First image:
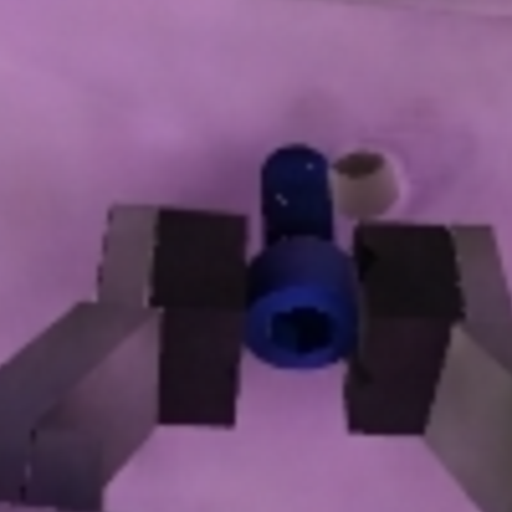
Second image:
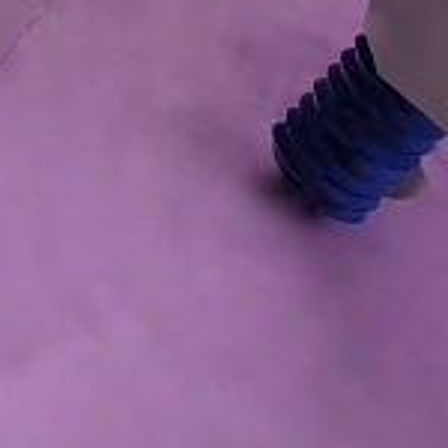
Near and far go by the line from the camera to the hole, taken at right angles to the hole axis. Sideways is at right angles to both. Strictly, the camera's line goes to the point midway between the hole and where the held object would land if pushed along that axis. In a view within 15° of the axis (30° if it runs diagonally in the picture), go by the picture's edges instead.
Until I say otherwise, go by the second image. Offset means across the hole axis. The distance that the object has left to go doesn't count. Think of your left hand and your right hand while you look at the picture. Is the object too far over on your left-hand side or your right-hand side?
It's too far over on the left-hand side.

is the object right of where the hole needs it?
no

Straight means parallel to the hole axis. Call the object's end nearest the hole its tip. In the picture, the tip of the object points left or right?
left

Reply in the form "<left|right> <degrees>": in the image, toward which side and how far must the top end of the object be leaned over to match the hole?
left 15.5

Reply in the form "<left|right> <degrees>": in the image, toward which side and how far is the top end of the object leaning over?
right 15.5

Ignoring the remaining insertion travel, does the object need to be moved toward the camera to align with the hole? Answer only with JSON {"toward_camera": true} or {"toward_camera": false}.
{"toward_camera": false}

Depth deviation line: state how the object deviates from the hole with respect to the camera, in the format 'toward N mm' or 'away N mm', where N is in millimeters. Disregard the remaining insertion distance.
toward 9 mm
